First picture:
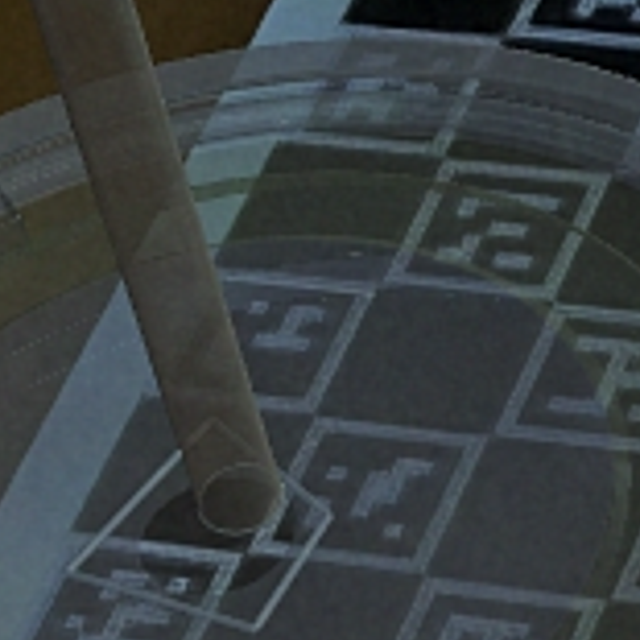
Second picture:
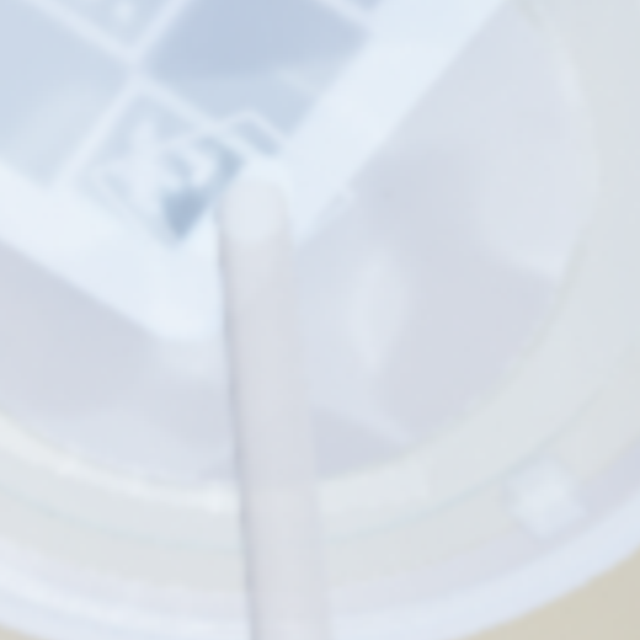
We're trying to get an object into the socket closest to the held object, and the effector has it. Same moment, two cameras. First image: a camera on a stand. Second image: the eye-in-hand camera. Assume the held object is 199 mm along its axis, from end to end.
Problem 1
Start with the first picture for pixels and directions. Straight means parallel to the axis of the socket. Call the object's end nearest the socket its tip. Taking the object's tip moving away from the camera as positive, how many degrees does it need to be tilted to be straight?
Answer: -7°
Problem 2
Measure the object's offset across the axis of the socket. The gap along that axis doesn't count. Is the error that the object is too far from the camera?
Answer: No
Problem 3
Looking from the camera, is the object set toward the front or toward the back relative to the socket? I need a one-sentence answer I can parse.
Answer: It is set toward the front.
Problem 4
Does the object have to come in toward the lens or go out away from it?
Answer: out
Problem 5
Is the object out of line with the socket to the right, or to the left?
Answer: right
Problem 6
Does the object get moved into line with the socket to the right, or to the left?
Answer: left
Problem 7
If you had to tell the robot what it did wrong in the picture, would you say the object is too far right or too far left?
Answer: I'd say it's too far right.
